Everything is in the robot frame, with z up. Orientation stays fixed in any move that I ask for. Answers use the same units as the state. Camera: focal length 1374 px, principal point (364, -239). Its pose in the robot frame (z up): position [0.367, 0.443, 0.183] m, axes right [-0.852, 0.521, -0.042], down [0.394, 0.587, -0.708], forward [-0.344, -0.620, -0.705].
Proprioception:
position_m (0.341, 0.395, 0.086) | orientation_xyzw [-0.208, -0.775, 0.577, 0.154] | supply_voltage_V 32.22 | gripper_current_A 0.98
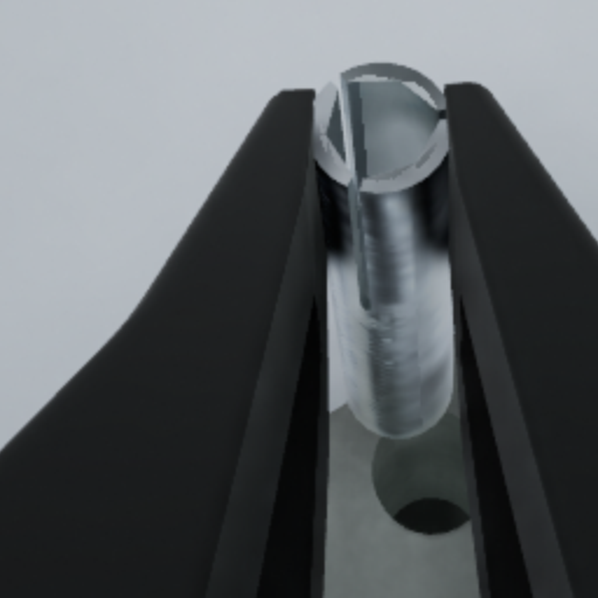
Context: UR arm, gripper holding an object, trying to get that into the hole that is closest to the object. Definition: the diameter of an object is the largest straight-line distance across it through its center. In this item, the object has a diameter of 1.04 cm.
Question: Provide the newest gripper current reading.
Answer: 0.98 A

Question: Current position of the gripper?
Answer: (0.341, 0.395, 0.086)

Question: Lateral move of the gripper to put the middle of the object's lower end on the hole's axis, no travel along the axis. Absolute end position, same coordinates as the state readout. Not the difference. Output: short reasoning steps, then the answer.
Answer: Now at (0.341, 0.395, 0.086)
Move by (-0.001, 0.004, 0.000)
x: 0.341 - 0.001 = 0.340
y: 0.395 + 0.004 = 0.399
z: 0.086 + 0.000 = 0.086
Answer: (0.340, 0.399, 0.086)
